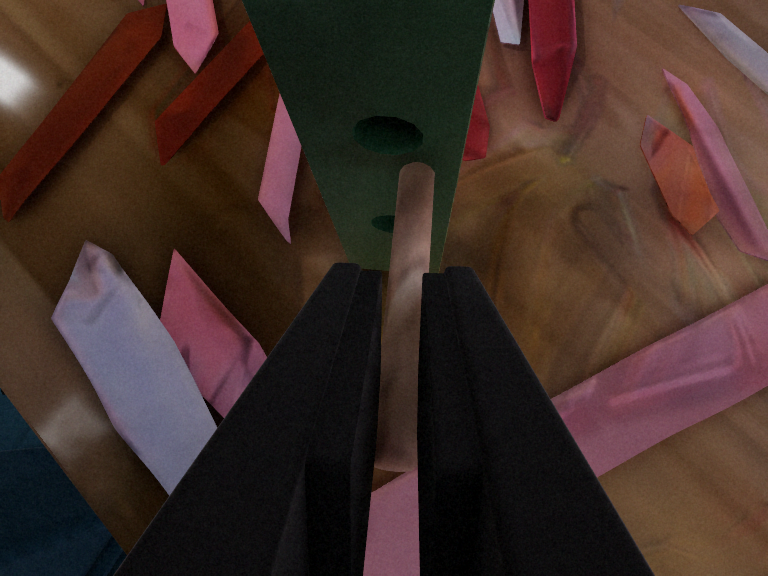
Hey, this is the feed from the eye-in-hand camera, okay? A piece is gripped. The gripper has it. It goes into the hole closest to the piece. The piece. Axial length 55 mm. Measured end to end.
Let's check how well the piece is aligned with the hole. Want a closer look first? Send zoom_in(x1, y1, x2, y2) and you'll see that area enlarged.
zoom_in(250, 10, 540, 300)
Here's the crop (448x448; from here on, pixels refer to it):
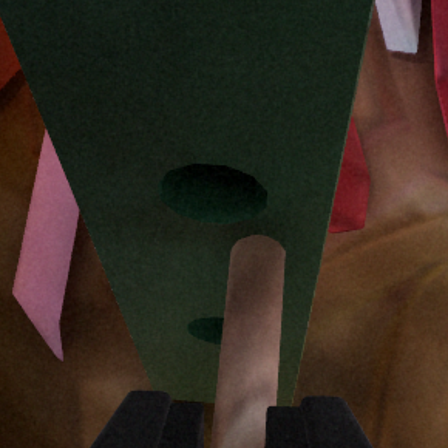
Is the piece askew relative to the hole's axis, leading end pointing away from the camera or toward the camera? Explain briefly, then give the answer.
If it were straight, the piece would be seen about 63° from end-on
It's seen about 48° from end-on
Its rear end leans 63 - 48 = 15° toward the camera, so its leading end points away from the camera
Answer: away
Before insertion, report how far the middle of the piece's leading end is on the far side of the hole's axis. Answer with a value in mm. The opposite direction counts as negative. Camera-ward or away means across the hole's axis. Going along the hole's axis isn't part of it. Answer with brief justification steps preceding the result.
Leading end at [258, 250], hole at [212, 195]
Gap along the axis ≈ 2.4 mm
Pushed straight in, it lands at [260, 233]
Its miss has a component of 32.5 px away from the camera
Scale that way ≈ 4.17 px/mm
Offset = 32.5 / 4.17 = 7.8 mm
Answer: +7.8
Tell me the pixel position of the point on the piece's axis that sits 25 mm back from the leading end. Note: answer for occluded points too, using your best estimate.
[244, 423]
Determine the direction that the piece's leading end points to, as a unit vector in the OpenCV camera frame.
[0.09, -0.87, 0.49]
